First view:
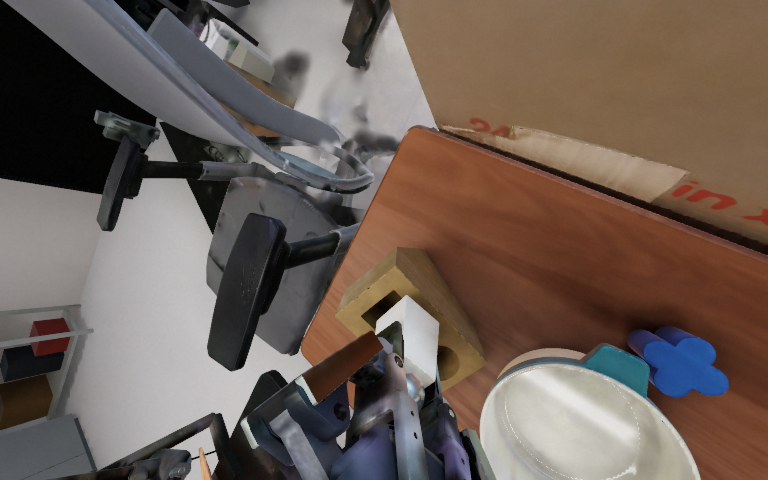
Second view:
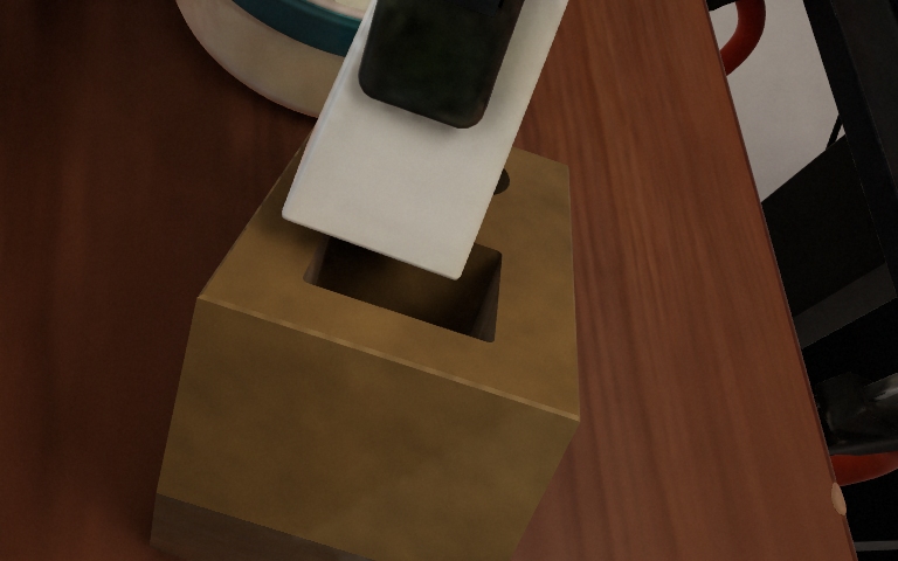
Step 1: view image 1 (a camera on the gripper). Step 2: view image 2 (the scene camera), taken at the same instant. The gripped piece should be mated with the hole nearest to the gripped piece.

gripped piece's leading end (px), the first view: (407, 321)
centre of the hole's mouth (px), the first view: (392, 318)
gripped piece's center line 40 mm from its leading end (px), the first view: (404, 358)
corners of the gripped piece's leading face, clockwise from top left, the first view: (376, 320), (406, 293), (439, 322), (408, 347)
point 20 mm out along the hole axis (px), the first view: (391, 333)
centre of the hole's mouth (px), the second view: (411, 265)
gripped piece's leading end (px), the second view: (377, 209)
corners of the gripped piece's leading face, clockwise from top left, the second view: (307, 144), (459, 201), (458, 284), (277, 219)
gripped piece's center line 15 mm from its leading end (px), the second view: (403, 146)
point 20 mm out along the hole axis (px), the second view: (441, 178)
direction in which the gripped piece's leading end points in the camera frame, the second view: [-0.38, 0.79, 0.49]
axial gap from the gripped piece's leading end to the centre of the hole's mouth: 5.6 mm
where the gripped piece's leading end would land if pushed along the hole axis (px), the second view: (370, 233)
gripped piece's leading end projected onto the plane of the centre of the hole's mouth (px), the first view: (407, 317)
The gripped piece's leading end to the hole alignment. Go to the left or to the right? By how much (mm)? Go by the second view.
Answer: right, 9.9 mm
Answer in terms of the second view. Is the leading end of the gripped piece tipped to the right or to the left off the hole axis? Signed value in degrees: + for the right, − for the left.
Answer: -4.5
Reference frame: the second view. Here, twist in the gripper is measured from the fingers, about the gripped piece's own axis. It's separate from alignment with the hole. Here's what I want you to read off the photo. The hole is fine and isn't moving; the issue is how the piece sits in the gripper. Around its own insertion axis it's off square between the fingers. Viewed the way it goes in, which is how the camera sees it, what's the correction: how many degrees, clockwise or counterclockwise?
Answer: 5.4 degrees clockwise
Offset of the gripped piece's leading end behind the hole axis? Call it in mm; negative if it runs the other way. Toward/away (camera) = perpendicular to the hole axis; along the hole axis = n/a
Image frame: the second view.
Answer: 7.6
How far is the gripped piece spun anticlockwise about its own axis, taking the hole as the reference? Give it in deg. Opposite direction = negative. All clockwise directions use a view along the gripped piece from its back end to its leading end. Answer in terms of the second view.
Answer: 5.1
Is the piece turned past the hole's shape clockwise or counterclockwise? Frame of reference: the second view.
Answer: counterclockwise
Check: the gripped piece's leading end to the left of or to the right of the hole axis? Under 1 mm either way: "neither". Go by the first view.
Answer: right
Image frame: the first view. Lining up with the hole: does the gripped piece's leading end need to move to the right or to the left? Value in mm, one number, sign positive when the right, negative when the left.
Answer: -12.4
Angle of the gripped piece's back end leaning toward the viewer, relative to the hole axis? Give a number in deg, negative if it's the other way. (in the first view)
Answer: -2.9
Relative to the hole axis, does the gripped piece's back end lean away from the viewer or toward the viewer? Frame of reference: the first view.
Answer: away
